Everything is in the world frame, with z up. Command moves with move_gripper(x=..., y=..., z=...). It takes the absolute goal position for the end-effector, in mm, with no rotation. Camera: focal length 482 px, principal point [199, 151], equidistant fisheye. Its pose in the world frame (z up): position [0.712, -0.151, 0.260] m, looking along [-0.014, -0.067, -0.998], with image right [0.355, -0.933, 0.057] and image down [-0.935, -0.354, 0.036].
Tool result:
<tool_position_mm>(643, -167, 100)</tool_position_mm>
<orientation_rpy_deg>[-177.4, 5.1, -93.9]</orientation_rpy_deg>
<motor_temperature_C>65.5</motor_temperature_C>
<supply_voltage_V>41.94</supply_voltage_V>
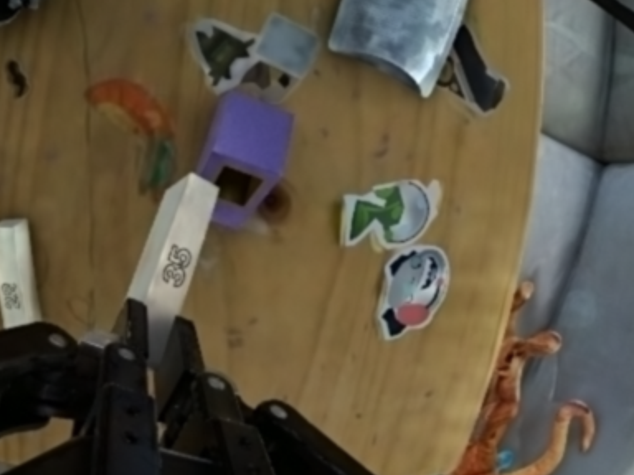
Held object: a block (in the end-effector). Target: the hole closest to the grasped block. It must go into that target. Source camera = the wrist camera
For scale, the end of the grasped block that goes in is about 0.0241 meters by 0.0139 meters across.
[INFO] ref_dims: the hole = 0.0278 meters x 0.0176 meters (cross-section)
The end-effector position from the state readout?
(643, -167, 100)
